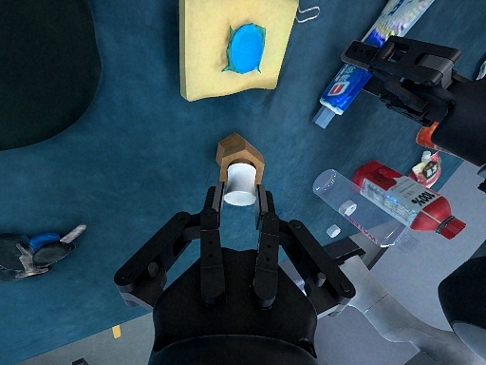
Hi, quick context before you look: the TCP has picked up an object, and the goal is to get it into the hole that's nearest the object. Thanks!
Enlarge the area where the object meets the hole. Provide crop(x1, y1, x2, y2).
crop(190, 110, 290, 210)
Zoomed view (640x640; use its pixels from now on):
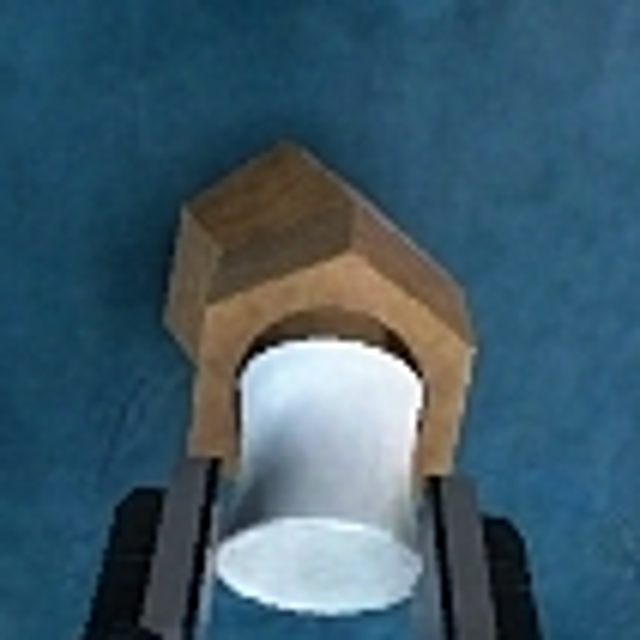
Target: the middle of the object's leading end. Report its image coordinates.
(331, 391)
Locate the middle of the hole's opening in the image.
(328, 400)
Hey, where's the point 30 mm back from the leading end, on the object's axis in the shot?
(319, 568)
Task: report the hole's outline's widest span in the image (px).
194 px
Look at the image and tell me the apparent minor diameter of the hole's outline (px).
181 px
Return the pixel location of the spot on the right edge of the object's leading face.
(421, 397)
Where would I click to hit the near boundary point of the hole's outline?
(333, 306)
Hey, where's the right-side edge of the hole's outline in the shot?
(425, 405)
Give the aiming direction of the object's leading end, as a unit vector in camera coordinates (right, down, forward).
[0.05, -0.88, 0.48]
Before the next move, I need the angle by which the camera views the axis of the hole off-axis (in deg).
22°
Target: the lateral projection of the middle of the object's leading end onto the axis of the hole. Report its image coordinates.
(327, 422)
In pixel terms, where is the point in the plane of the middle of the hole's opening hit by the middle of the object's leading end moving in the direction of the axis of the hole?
(332, 370)
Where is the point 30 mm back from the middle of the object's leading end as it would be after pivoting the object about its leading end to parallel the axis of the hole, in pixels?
(326, 472)
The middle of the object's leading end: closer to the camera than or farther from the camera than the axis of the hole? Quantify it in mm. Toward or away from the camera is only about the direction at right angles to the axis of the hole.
Closer, 5.2 mm
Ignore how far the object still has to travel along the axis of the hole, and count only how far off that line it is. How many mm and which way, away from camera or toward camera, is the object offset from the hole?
5.2 mm toward the camera.
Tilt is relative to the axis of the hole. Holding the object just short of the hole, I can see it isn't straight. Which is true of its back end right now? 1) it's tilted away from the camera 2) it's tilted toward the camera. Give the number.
1
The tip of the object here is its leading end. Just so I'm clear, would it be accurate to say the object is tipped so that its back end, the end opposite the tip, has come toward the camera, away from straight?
No
